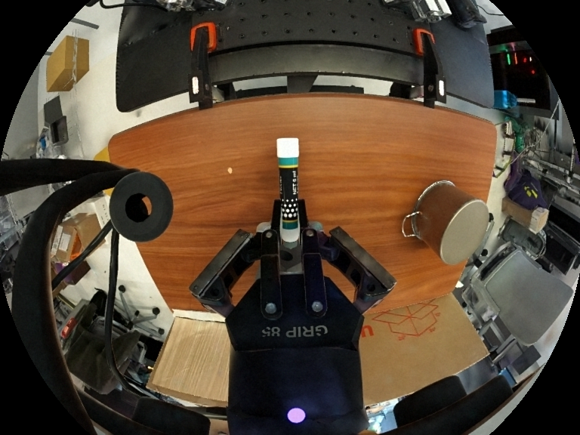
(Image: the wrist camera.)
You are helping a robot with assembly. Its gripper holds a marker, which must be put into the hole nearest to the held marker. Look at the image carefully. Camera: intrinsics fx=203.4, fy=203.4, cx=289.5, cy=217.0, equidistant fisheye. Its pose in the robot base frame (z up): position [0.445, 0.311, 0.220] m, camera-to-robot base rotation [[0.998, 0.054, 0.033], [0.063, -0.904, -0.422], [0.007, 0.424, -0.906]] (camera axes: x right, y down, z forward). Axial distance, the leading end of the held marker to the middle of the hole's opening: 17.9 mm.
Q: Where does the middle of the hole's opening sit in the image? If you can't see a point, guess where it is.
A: (285, 255)
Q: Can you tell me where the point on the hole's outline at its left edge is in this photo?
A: (277, 252)
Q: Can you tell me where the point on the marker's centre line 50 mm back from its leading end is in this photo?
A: (289, 199)
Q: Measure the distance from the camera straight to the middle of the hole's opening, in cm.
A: 22.0 cm
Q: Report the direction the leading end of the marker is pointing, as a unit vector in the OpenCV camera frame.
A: [0.03, 0.94, 0.35]
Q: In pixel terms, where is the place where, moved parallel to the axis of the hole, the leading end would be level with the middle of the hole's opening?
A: (284, 262)
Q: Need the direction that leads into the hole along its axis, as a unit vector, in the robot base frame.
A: [-0.26, -0.97, 0.00]
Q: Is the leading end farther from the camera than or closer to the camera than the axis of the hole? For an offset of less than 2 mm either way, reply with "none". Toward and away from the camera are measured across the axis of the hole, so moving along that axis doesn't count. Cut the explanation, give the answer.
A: closer
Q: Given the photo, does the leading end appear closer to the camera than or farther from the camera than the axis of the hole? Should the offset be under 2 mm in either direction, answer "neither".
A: closer
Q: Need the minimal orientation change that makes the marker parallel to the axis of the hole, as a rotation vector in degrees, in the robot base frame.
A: [5, -1, -20]
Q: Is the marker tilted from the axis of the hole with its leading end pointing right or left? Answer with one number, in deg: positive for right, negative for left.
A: 20
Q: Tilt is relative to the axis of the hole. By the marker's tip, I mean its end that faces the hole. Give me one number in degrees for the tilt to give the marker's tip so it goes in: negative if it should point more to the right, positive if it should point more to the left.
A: +20°
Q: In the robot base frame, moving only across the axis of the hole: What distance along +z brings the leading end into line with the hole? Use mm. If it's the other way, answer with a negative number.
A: -12
